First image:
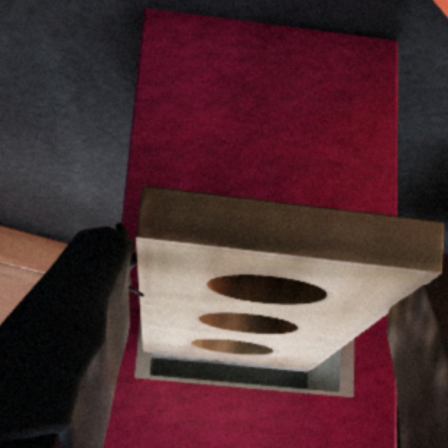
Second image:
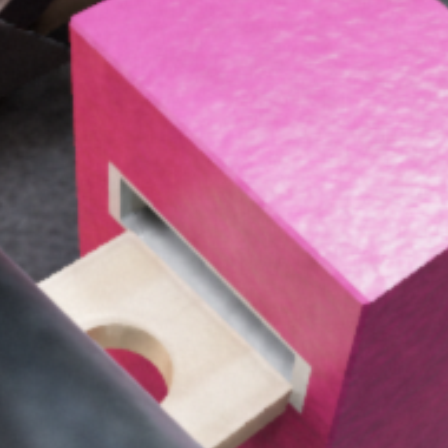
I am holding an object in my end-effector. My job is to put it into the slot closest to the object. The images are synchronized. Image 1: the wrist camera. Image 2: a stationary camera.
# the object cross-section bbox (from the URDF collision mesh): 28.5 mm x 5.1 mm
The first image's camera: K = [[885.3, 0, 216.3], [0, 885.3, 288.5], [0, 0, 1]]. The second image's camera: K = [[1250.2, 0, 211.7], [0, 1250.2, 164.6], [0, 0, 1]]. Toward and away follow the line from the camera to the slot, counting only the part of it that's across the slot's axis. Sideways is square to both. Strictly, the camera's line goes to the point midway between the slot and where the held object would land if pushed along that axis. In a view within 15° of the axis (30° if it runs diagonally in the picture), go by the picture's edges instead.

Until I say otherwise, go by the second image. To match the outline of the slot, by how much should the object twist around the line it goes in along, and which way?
Anticlockwise, 2°.

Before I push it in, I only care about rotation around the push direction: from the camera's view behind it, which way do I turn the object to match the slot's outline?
Counterclockwise

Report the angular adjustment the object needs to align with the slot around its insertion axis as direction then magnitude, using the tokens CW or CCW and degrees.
CCW 2

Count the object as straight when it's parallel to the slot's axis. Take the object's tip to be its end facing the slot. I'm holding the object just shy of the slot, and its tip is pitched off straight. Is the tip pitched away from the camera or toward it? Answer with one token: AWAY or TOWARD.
AWAY

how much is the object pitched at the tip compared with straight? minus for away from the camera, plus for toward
-5°

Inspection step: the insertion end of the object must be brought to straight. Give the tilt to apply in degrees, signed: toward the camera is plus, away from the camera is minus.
5°

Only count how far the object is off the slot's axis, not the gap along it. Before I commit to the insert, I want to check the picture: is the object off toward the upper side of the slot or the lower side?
It's off toward the lower side in the picture.

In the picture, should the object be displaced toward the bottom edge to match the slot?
No

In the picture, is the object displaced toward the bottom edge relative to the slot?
Yes
